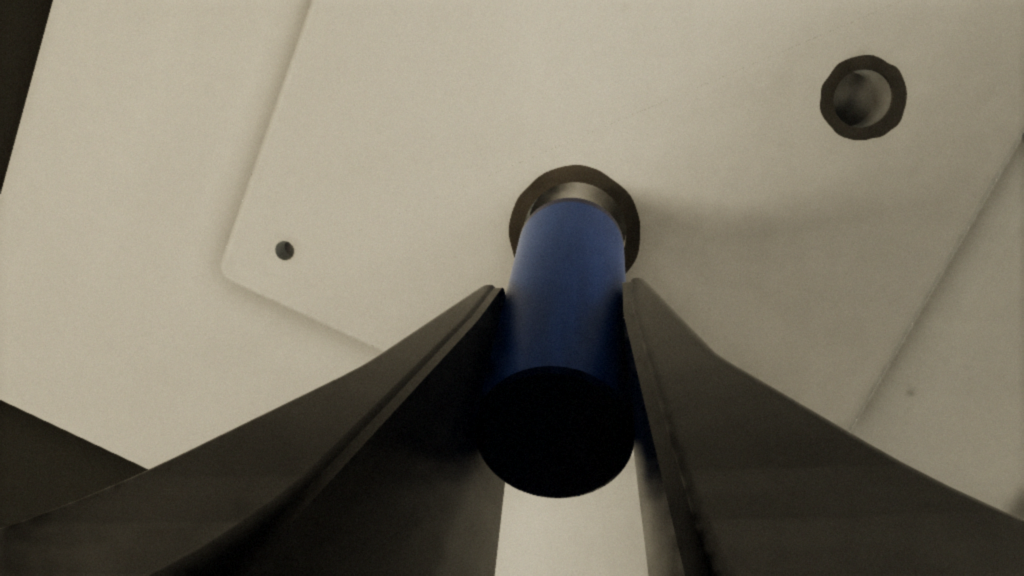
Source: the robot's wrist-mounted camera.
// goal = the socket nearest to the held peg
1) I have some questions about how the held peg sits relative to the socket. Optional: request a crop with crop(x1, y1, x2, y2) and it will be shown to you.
crop(330, 80, 780, 530)
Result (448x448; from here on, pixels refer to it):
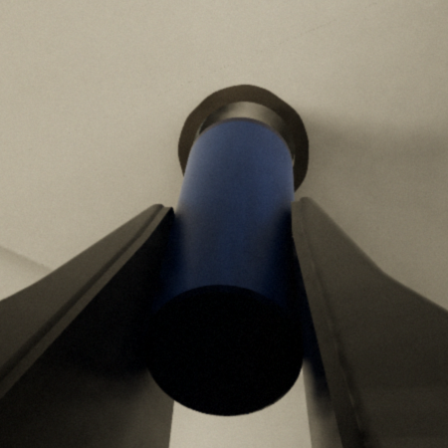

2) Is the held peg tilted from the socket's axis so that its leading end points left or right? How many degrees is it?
1 degree left

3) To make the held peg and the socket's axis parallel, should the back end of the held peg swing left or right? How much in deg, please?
1 degree left

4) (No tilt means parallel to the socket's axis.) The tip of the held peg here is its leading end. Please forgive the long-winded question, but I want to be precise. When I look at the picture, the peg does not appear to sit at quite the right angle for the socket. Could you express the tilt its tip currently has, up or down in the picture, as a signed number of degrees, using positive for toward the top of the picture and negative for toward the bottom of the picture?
+14°

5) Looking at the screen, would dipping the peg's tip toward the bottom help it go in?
Yes

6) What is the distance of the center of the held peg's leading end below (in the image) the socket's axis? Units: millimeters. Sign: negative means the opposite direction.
0.5

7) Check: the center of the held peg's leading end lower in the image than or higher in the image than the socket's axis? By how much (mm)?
0.5 mm lower

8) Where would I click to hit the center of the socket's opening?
(243, 153)

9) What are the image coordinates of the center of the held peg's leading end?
(240, 165)

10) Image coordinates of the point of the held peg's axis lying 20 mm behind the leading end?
(234, 222)

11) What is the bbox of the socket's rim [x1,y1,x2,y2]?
[192, 101, 295, 203]

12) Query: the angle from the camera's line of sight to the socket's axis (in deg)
9

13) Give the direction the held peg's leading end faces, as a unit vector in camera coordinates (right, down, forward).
[0.10, -0.43, 0.90]

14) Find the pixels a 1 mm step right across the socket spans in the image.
6.0

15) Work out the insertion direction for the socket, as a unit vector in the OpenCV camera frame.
[0.13, -0.20, 0.97]

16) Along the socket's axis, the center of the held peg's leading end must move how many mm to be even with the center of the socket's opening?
Unclear from nearly end-on: probably 1 to 15 mm. A look from the side would settle it.

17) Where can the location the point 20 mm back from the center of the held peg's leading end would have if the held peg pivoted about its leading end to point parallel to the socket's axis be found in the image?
(231, 188)

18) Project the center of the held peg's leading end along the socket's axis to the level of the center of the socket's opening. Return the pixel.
(243, 155)
